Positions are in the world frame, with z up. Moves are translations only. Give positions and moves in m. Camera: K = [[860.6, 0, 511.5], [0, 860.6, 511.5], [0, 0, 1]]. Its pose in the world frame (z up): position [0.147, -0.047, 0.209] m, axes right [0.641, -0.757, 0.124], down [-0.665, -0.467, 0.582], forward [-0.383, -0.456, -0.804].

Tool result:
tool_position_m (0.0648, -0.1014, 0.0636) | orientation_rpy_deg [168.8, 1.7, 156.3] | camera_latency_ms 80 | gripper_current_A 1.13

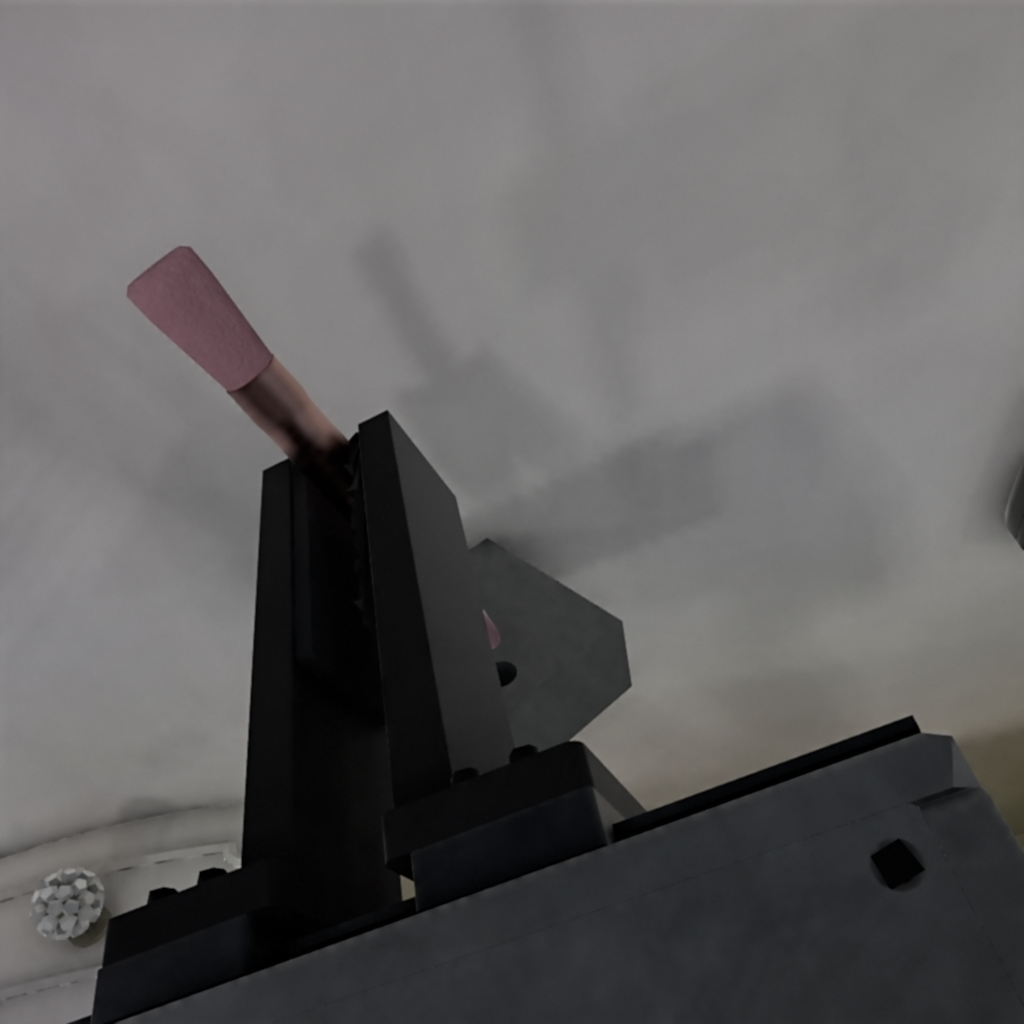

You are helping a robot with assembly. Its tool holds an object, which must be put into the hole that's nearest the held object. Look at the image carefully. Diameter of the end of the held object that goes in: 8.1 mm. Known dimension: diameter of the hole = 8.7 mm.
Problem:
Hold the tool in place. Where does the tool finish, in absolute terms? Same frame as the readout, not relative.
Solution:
(0.0648, -0.1014, 0.0636)
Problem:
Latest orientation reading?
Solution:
[168.8, 1.7, 156.3]
